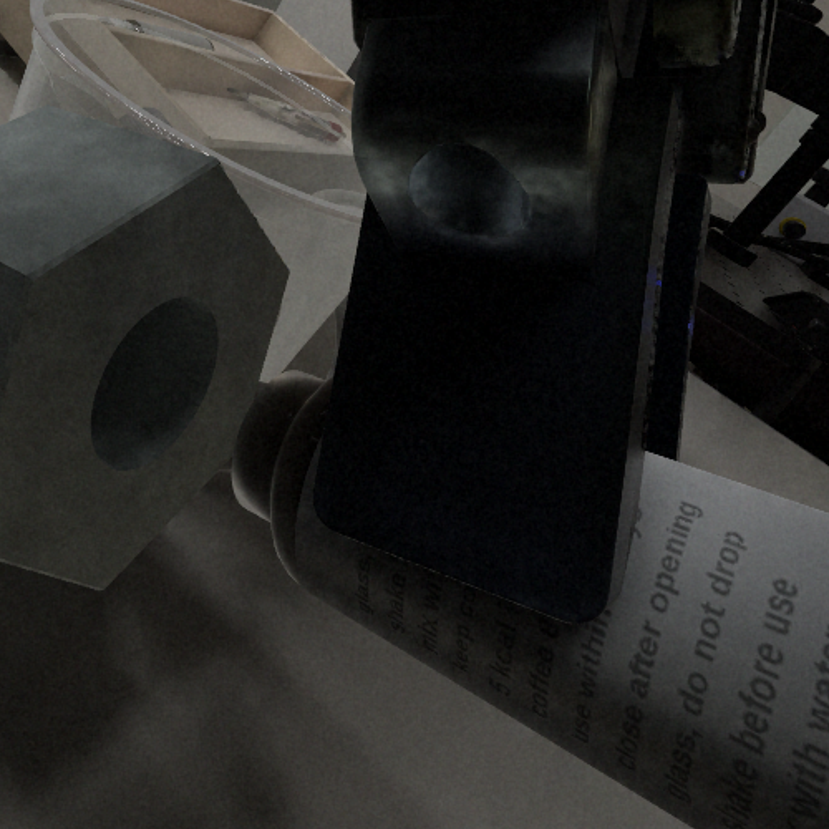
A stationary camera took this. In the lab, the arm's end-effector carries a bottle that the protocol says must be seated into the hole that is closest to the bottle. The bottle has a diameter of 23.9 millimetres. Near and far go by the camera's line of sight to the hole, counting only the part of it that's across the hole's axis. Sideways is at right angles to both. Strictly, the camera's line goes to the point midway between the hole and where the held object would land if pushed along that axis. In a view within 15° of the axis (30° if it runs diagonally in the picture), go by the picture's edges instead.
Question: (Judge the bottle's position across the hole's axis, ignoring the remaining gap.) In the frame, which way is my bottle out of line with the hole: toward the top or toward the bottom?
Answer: top
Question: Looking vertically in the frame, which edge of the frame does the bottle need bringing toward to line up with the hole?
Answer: The bottom edge
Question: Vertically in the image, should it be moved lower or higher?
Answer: Lower
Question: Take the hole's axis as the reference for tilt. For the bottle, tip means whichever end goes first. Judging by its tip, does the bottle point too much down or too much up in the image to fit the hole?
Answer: down
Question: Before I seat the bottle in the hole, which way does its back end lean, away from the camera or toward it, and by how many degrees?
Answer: Toward the camera, by 7 degrees.
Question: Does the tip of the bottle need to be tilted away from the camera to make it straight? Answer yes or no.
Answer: no
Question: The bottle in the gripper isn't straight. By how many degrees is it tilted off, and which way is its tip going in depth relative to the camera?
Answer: 7°, tip away from the camera
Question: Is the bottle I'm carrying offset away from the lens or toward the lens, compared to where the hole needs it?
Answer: It's offset toward the lens.
